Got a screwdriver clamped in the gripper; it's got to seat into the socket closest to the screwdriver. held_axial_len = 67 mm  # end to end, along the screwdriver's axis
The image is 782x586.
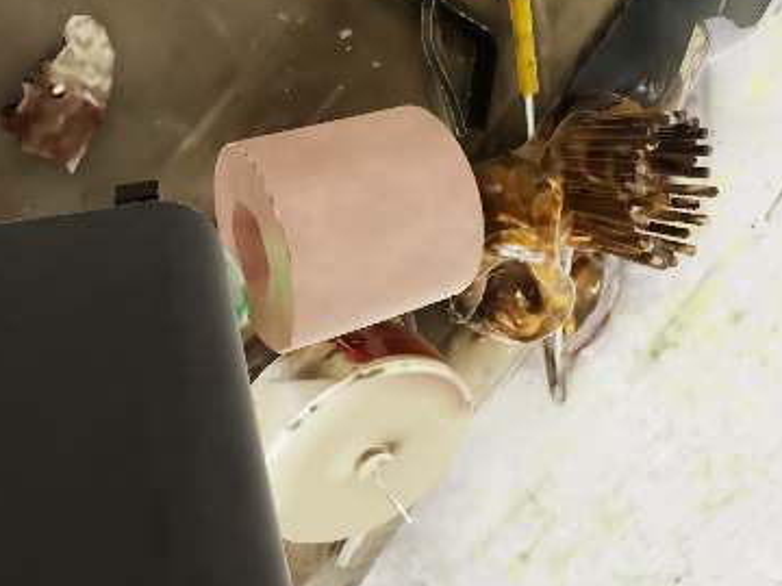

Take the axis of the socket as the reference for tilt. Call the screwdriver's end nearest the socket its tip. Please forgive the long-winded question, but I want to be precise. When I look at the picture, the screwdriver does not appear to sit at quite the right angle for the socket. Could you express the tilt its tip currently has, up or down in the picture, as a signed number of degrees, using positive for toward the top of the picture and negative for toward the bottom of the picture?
+3°
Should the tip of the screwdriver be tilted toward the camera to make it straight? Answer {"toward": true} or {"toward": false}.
{"toward": false}
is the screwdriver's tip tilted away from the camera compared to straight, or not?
no
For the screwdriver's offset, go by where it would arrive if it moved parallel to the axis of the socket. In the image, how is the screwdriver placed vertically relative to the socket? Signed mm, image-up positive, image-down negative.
-8.0 mm
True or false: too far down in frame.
True
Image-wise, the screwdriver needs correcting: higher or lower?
Higher
